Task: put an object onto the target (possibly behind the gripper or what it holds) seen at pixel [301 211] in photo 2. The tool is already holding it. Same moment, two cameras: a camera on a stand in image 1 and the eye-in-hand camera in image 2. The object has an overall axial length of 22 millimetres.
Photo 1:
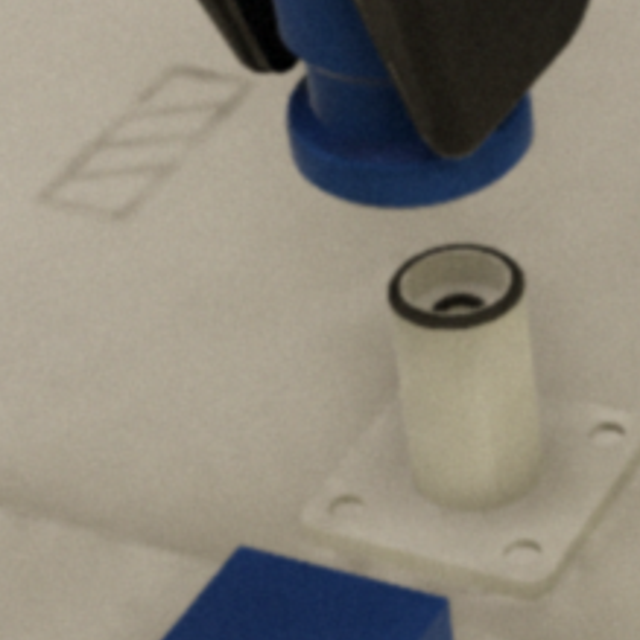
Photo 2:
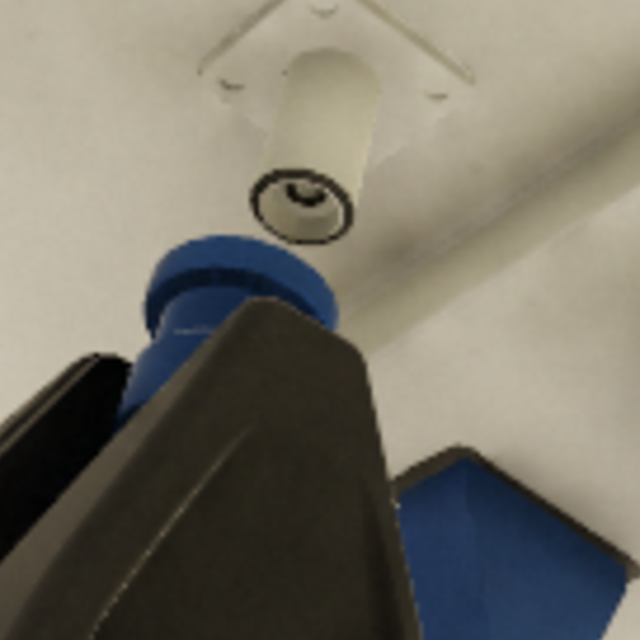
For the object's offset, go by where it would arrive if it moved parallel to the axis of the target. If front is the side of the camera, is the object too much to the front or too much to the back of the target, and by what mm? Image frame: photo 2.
Too much to the back, 1.7 mm.
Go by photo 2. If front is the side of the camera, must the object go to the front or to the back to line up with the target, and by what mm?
To the front, 1.7 mm.
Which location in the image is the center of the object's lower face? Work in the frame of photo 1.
x=412, y=143
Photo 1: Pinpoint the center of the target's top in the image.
x=455, y=281
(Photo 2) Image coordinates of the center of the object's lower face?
x=244, y=298
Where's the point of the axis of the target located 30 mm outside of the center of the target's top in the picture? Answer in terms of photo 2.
x=221, y=533
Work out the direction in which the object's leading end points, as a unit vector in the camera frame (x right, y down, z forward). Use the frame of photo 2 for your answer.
[0.22, -0.61, 0.76]
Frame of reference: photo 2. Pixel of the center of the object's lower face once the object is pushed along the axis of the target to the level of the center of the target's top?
x=266, y=216
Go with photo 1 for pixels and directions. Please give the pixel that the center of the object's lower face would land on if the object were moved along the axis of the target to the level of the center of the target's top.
x=427, y=259
